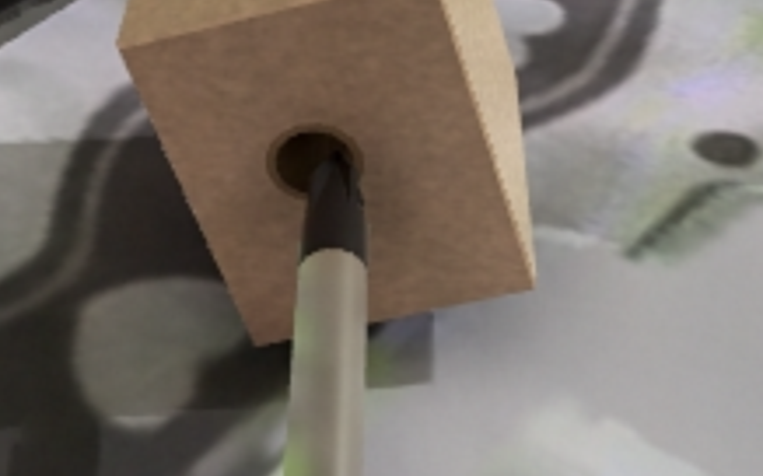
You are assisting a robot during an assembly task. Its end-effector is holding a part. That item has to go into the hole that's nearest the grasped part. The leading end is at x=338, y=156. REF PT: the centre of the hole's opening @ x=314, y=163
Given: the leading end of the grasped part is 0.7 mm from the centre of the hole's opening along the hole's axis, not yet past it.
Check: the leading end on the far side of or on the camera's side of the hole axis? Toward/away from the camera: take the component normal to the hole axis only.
camera's side
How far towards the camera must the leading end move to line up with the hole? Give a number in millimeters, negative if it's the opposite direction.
-1.7
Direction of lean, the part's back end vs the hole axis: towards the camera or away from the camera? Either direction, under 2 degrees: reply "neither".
neither
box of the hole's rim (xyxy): [275, 131, 354, 194]
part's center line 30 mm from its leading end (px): x=327, y=384
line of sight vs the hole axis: 38 degrees
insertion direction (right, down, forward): [0.02, -0.53, 0.85]
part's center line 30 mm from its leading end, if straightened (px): x=323, y=383
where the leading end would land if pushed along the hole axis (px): x=338, y=151
